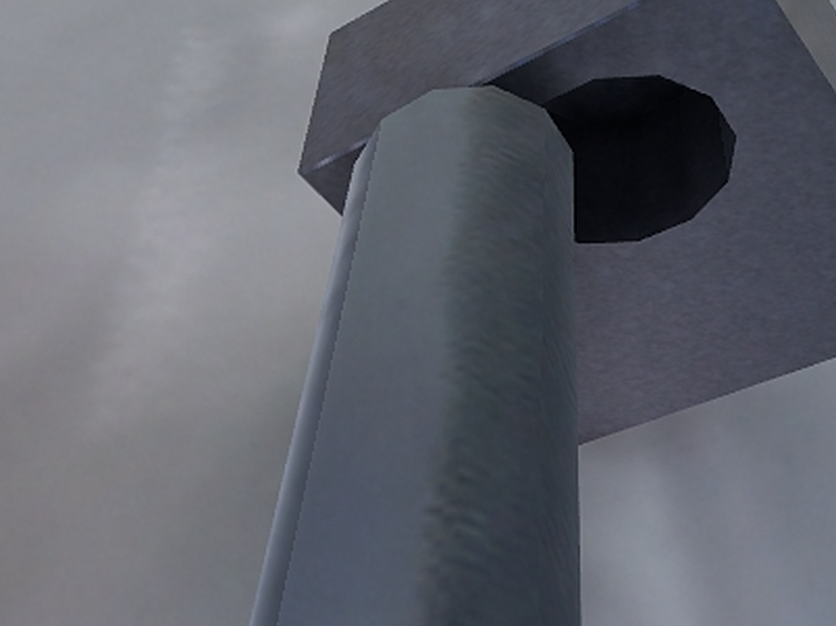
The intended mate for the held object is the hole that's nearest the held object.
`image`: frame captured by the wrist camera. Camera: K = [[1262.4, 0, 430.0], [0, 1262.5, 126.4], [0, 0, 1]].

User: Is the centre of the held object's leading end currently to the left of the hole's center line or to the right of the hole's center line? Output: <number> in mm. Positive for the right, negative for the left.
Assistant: -25.5
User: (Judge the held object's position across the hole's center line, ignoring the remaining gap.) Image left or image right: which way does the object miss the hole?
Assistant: Image left
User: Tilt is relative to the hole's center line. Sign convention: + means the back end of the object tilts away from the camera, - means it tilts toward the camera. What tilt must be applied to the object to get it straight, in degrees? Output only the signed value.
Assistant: +10
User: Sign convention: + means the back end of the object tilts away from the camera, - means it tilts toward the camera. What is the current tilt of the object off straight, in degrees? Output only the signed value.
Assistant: -10
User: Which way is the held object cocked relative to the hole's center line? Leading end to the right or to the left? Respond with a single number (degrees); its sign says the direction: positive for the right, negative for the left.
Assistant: -1
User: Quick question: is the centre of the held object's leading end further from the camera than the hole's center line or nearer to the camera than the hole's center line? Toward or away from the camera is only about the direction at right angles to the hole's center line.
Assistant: nearer
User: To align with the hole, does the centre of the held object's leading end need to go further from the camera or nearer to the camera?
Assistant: further
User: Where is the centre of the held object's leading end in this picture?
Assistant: (462, 180)
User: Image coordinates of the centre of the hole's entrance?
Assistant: (616, 164)
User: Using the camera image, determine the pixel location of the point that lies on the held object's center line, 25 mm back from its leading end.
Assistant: (453, 274)
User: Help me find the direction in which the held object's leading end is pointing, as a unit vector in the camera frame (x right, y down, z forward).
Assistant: [0.07, -0.51, 0.85]
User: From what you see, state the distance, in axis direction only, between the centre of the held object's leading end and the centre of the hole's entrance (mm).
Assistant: 7.4
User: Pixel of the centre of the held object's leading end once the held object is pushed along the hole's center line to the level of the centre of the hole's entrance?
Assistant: (464, 151)
